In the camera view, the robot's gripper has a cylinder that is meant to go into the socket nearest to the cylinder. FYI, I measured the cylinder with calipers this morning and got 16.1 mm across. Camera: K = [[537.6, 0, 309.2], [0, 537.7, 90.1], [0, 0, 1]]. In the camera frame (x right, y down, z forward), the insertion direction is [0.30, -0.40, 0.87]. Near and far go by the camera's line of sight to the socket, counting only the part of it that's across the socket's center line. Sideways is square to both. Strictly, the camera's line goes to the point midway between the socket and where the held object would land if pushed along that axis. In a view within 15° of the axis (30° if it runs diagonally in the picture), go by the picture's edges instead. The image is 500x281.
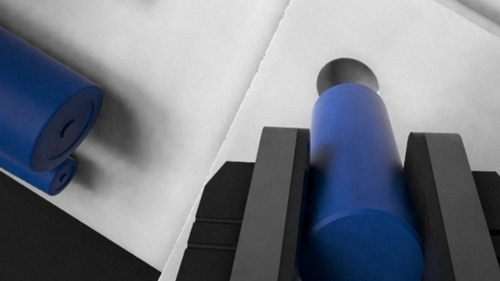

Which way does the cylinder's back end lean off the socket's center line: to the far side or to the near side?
near side

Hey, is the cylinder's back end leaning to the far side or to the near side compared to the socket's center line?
near side

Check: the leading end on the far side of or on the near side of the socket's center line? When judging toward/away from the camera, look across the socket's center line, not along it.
near side

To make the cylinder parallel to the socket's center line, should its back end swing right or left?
left

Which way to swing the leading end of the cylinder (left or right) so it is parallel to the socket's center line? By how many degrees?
right, 11°

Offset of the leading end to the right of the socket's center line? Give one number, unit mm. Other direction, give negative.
4

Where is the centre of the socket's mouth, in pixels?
x=347, y=88

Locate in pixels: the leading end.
x=349, y=118

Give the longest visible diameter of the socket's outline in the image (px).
64 px

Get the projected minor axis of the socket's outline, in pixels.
56 px

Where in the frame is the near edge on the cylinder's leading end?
x=366, y=85

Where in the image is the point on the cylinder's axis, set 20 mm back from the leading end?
x=353, y=161

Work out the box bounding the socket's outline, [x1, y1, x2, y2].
[316, 58, 378, 116]

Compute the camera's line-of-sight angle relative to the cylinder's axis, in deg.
22°

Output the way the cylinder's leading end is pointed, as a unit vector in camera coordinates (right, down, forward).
[0.04, -0.32, 0.95]

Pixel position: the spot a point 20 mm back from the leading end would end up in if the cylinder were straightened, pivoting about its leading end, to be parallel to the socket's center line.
x=323, y=168

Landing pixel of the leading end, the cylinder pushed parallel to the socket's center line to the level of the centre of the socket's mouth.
x=375, y=69
